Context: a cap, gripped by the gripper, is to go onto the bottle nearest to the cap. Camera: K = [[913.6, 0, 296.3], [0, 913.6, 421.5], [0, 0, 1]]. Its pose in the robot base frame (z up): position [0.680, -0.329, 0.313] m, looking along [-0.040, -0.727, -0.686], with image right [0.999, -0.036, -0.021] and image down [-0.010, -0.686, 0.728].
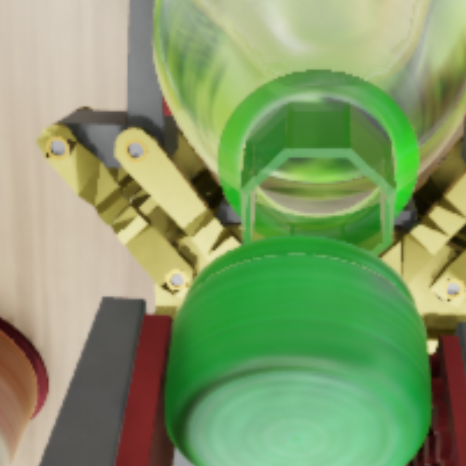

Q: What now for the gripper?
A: Tilt the cap's tail end 6° towards the camera, pivoting on its leading end. Move the cap 2.1 mm right and 7.2 mm away from the camera. Then guide it straight on.
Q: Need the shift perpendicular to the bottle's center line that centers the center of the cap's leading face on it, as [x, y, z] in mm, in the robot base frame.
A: [1.8, -7.3, 0.0]
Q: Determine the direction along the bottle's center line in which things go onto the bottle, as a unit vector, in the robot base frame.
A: [0.00, 0.00, -1.00]
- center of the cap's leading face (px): [299, 322]
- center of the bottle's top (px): [317, 217]
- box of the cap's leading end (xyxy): [182, 233, 416, 395]
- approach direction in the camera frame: [0.02, -0.73, 0.69]
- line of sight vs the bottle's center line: 34°
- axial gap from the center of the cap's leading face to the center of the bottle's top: 32.5 mm
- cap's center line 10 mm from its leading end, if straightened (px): [297, 380]
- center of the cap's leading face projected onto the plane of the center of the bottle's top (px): [303, 175]
